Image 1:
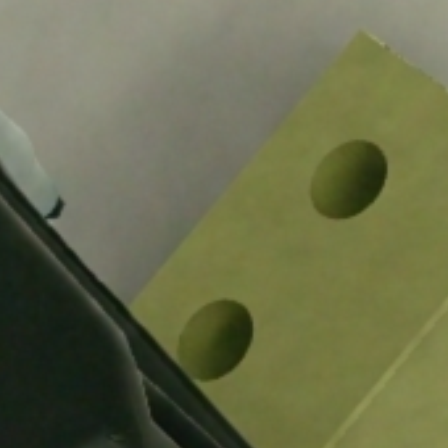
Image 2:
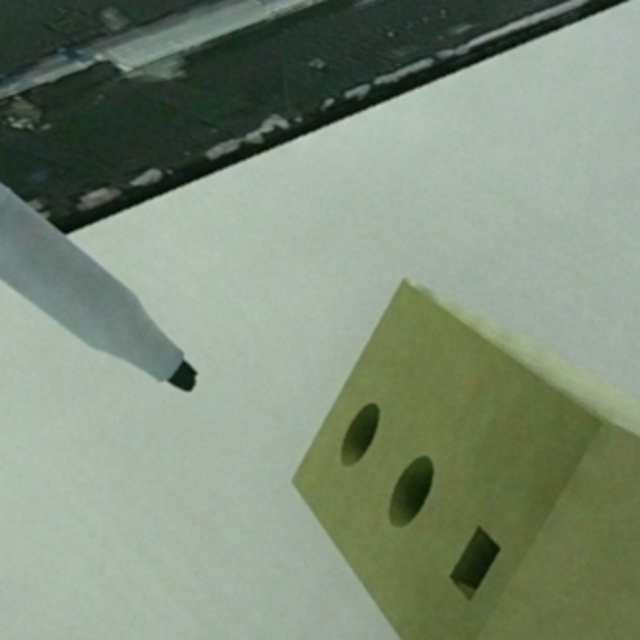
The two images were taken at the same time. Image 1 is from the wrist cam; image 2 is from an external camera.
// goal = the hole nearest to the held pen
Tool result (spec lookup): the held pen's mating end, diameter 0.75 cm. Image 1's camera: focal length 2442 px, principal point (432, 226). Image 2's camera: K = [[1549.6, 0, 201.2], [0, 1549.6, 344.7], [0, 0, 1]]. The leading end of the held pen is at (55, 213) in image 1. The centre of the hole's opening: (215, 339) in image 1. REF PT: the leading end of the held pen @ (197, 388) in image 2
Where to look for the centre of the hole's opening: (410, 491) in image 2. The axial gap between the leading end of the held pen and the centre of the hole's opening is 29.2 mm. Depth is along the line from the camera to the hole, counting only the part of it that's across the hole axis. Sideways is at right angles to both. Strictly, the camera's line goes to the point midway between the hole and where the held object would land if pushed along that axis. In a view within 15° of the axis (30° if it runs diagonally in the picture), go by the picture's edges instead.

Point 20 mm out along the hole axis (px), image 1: (105, 258)
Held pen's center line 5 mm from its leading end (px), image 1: (31, 194)
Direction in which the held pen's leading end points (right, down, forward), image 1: [0.30, 0.35, 0.89]
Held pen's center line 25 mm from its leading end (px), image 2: (26, 252)
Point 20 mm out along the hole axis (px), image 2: (267, 423)
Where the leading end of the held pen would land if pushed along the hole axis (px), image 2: (409, 488)
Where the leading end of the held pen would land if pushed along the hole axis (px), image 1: (220, 335)
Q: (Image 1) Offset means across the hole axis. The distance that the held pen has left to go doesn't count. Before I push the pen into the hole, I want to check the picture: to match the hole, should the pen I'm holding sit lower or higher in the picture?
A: lower
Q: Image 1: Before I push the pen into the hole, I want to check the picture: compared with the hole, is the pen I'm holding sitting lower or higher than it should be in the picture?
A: higher
